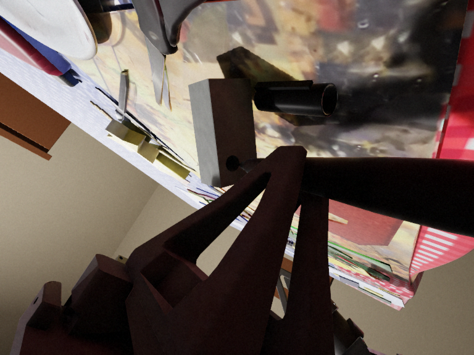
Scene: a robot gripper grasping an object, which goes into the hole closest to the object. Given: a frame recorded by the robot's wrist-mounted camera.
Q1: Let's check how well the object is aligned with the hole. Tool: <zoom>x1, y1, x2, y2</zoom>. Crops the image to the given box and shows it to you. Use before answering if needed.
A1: <zoom>180, 130, 280, 230</zoom>
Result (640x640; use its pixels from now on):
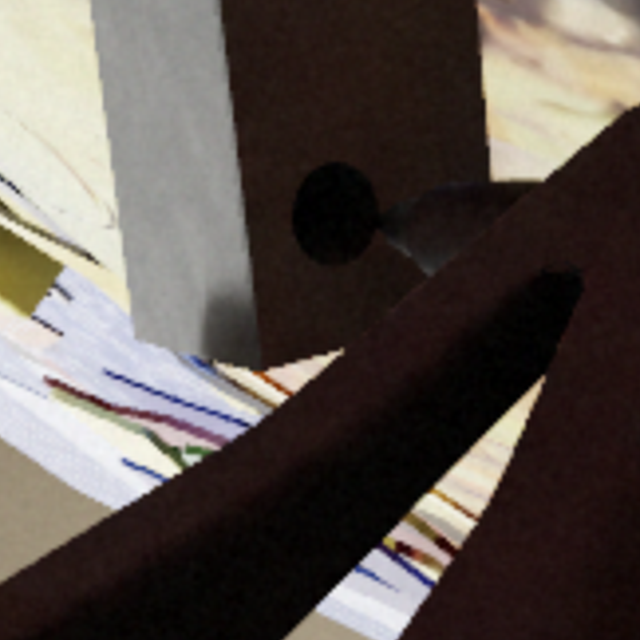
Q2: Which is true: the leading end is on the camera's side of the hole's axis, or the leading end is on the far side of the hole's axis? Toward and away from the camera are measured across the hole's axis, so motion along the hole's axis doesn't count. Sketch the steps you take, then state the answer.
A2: Leading end at [377, 221], hole at [335, 214]
Gap along the axis ≈ 2.3 mm
Pushed straight in, it lands at [362, 219]
Its miss has a component of 27.2 px away from the camera
Scale that way ≈ 9.2 px/mm
Offset = 27.2 / 9.2 = 3.0 mm
Answer: far side
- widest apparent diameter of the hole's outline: 105 px
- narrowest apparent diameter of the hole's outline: 85 px
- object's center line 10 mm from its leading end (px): [437, 229]
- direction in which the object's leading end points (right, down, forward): [-0.49, -0.11, 0.87]
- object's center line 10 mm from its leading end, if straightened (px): [449, 230]
